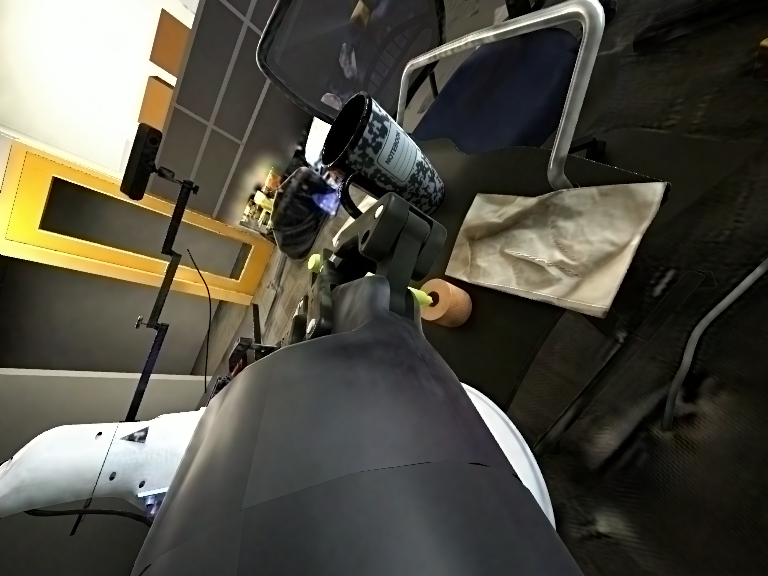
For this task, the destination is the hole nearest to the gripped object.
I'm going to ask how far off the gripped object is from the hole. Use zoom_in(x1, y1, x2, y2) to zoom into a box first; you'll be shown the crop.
zoom_in(360, 260, 460, 360)
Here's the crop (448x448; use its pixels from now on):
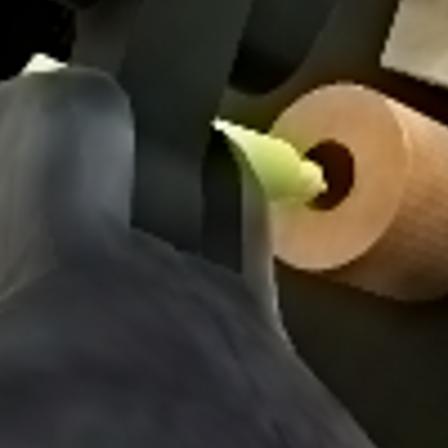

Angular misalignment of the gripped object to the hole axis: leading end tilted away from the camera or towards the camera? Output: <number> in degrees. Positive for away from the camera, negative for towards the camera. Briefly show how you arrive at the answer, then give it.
Leading end at (324, 188)
20 mm back along its center line: (271, 170)
If it were straight, that would be at (270, 167)
The difference has a component of 1.4 px towards the camera
At about 3.33 px/mm, that's 1.4 / 3.33 = 0.4 mm
Its back end leans asin(0.4 / 20) = 1° that way, so its leading end points away from the camera
Answer: 1

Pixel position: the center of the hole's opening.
(324, 175)

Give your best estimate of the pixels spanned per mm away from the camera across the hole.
3.3

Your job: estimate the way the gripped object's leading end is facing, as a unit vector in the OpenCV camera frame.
[0.73, 0.24, 0.65]

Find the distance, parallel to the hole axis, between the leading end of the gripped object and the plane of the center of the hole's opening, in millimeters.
1.6 mm

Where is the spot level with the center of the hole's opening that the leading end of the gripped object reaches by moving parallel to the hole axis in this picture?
(328, 190)
